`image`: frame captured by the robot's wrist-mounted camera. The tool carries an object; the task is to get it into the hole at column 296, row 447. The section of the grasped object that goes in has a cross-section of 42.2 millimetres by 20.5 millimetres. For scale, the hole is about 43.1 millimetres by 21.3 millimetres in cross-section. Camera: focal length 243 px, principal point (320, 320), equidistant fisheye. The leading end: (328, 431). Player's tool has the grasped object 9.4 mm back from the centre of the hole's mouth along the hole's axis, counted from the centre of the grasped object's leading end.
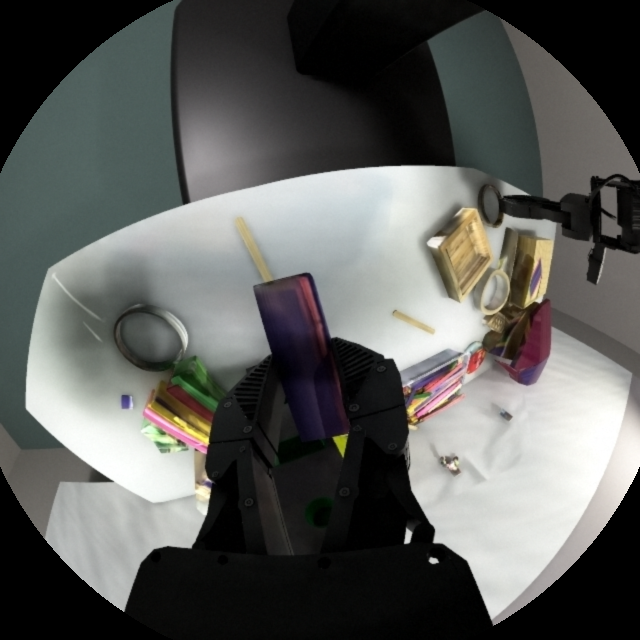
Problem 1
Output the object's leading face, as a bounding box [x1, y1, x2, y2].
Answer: [302, 418, 355, 443]

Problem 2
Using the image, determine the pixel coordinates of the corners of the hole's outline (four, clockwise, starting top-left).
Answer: (270, 446), (317, 428), (325, 447), (275, 465)

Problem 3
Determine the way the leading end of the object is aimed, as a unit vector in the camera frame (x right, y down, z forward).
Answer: [0.24, 0.94, 0.24]

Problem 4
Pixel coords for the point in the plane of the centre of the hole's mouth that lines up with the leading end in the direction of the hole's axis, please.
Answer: (330, 437)

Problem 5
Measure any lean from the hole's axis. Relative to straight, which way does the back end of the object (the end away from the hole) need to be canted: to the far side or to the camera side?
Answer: Camera side

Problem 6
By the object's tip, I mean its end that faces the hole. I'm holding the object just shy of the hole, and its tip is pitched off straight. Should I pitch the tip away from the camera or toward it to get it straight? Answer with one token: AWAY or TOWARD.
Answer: AWAY

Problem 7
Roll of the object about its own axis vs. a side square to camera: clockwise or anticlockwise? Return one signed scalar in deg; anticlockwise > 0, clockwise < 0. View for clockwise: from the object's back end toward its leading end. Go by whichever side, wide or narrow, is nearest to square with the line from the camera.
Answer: -9

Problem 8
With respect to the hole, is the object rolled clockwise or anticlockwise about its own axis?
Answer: Clockwise

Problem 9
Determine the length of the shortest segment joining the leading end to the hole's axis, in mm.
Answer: 29 mm
